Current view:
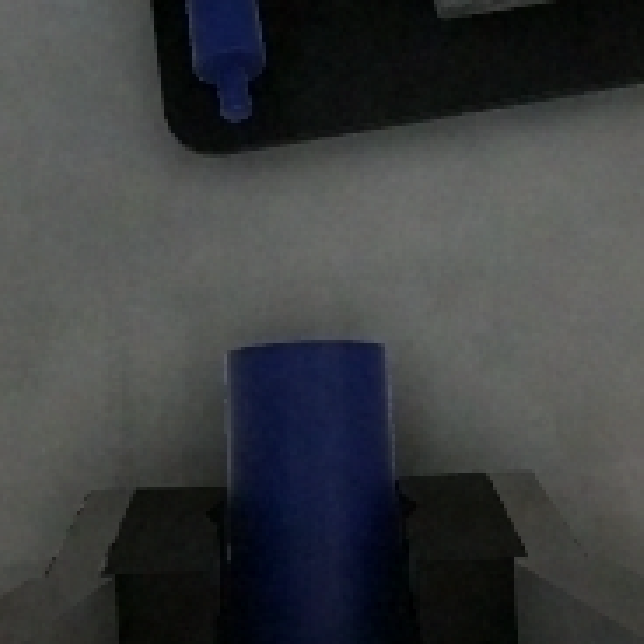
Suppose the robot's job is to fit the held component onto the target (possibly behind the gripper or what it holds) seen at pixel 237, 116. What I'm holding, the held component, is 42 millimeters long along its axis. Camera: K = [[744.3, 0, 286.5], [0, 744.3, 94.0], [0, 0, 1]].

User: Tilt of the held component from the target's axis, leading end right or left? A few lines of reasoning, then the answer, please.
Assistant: Leading end at (305, 352)
20 mm back along its center line: (315, 550)
If it were straight, that would be at (339, 548)
The difference has a component of 24.2 px left
At about 9.49 px/mm, that's 24.2 / 9.49 = 2.6 mm
Its tail end leans asin(2.6 / 20) = 7° that way, so its leading end points right
=> right
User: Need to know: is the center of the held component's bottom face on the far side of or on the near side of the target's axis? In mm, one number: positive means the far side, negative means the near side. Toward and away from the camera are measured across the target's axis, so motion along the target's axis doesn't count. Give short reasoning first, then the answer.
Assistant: Leading end at (305, 352), target at (237, 116)
Gap along the axis ≈ 35.4 mm
Pushed straight on, it lands at (260, 89)
Its miss has a component of 23.6 px to the near side
Scale that way ≈ 3.13 px/mm
Offset = 23.6 / 3.13 = 7.5 mm
=> -7.5
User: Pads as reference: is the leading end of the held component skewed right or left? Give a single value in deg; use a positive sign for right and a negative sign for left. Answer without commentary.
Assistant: 0
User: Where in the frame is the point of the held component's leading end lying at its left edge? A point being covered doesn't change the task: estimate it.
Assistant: (225, 355)
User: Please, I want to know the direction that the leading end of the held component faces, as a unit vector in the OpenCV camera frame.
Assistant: [-0.04, -0.90, 0.44]
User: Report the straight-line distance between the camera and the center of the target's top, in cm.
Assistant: 11.0 cm
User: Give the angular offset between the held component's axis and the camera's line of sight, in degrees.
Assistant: 83°
